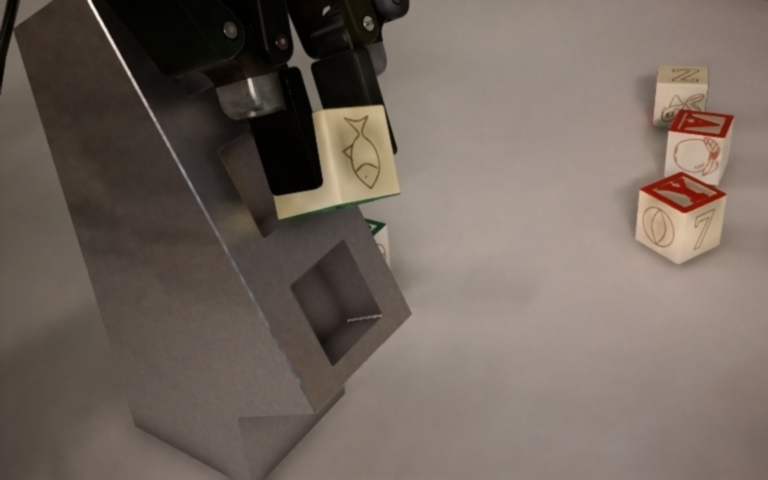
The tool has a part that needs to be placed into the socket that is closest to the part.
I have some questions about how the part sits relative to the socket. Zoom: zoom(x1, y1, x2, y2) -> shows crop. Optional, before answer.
zoom(150, 30, 440, 320)
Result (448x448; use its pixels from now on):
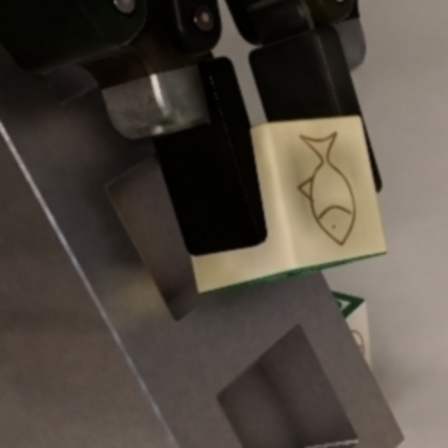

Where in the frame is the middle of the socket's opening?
[187, 221]

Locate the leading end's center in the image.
[233, 218]

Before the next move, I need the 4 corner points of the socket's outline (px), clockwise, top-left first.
[101, 183], [198, 125], [265, 255], [175, 322]

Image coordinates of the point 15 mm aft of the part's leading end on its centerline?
[279, 205]

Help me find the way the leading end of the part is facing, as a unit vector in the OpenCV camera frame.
[-0.72, 0.14, 0.68]

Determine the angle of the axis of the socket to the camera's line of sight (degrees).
42

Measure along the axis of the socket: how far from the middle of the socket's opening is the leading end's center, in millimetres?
2 mm

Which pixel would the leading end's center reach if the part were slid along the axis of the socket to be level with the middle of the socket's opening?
[227, 220]

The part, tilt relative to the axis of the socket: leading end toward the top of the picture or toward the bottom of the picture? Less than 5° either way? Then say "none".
none

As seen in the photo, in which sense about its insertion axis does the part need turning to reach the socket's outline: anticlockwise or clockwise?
anticlockwise

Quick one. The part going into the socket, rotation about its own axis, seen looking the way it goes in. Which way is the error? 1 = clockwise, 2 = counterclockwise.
1

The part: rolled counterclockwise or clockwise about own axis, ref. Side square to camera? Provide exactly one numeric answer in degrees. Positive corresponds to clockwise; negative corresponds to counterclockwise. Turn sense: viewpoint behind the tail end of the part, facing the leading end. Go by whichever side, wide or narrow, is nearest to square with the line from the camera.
7

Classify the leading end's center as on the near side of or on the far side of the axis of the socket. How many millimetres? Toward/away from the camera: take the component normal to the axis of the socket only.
11 mm to the far side

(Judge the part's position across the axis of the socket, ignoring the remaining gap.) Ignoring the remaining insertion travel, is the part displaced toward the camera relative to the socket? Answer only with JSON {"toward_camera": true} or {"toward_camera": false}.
{"toward_camera": false}

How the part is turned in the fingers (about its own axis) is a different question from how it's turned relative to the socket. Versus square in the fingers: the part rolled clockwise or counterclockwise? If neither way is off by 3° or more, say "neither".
Clockwise
